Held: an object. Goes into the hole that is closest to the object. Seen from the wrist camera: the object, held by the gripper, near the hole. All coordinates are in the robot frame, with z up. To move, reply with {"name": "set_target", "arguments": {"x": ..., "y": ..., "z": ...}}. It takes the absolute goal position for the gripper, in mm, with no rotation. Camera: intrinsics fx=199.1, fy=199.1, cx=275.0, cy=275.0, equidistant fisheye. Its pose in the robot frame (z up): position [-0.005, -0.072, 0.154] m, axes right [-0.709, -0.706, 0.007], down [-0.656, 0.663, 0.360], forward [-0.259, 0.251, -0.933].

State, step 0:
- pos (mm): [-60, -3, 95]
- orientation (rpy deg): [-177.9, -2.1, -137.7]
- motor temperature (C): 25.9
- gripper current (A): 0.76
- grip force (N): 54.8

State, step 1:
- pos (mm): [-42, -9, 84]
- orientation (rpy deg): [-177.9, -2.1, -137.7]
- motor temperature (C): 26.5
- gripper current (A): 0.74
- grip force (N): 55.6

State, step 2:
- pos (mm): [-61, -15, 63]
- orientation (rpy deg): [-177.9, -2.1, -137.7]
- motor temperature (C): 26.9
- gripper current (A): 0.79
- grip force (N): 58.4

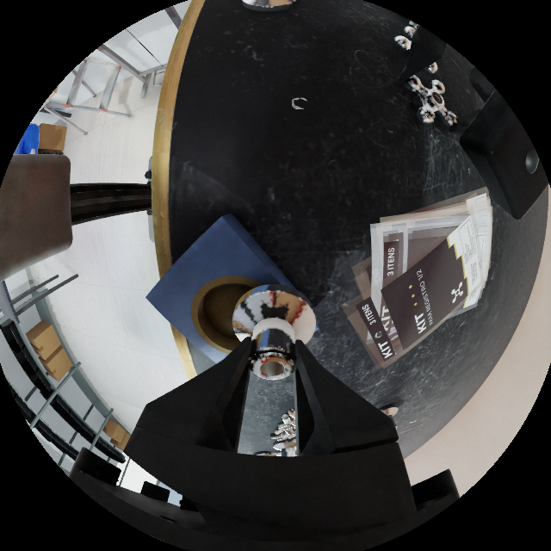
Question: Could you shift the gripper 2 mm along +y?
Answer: {"name": "set_target", "arguments": {"x": -61, "y": -13, "z": 63}}
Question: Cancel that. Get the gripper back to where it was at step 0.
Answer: {"name": "set_target", "arguments": {"x": -60, "y": -3, "z": 95}}
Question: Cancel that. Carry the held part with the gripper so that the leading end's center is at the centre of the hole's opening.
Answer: {"name": "set_target", "arguments": {"x": -46, "y": 9, "z": 56}}
